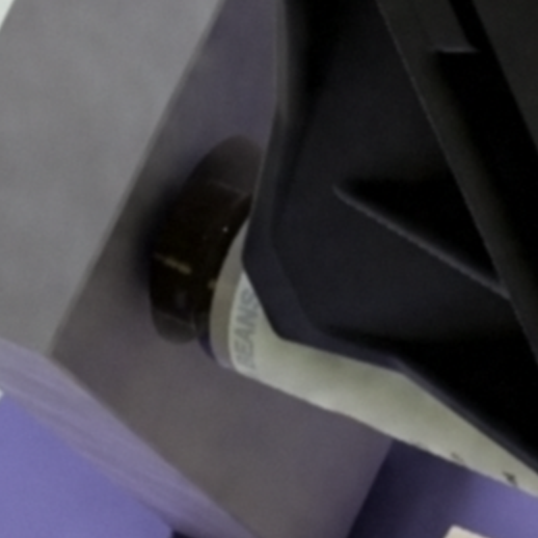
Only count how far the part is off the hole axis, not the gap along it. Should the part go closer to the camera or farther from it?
Farther

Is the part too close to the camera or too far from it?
Too close

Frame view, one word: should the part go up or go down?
up
